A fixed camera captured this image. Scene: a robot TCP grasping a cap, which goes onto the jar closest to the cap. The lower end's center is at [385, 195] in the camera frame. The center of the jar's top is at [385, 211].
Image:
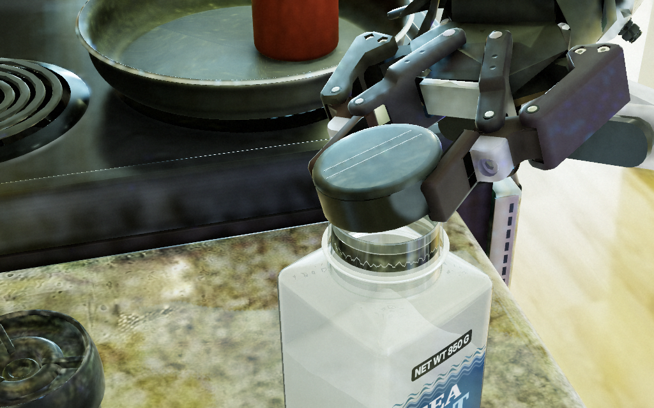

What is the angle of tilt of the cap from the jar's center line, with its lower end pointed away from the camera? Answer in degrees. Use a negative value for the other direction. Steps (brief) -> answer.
If it were straight, the cap would be seen about 57° from end-on
It's seen about 58° from end-on
Its tail end leans 58 - 57 = 1° away from the camera, so its lower end points towards the camera
Answer: -1
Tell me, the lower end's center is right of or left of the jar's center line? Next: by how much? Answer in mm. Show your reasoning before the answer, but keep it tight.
Lower end at [385, 195], jar at [385, 211]
Gap along the axis ≈ 8.5 mm
Pushed straight on, it lands at [385, 211]
Its miss has a component of 0.4 px left
Scale that way ≈ 2.34 px/mm
Offset = 0.4 / 2.34 = 0.2 mm
Answer: left, 0.2 mm
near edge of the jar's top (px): [385, 245]
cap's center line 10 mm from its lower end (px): [380, 175]
